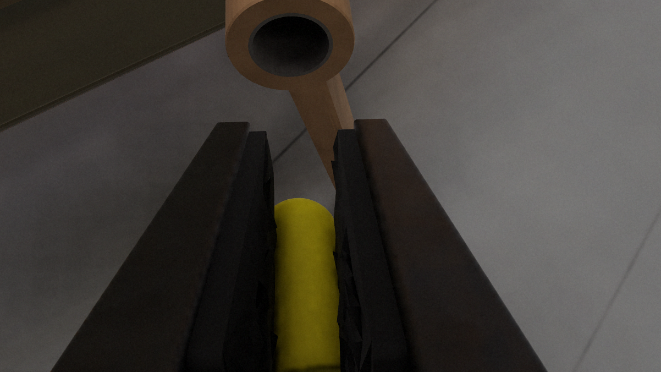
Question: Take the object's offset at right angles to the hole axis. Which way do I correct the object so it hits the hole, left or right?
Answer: right
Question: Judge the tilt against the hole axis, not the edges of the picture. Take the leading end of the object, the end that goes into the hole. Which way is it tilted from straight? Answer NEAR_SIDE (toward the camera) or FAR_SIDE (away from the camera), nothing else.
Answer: NEAR_SIDE
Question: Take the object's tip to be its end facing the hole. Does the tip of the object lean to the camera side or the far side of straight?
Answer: It leans to the camera side, by 3°.
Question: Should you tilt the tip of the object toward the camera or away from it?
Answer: away
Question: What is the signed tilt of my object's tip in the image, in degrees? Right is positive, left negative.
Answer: -2°
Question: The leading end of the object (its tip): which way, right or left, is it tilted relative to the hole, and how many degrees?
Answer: Left, 2°
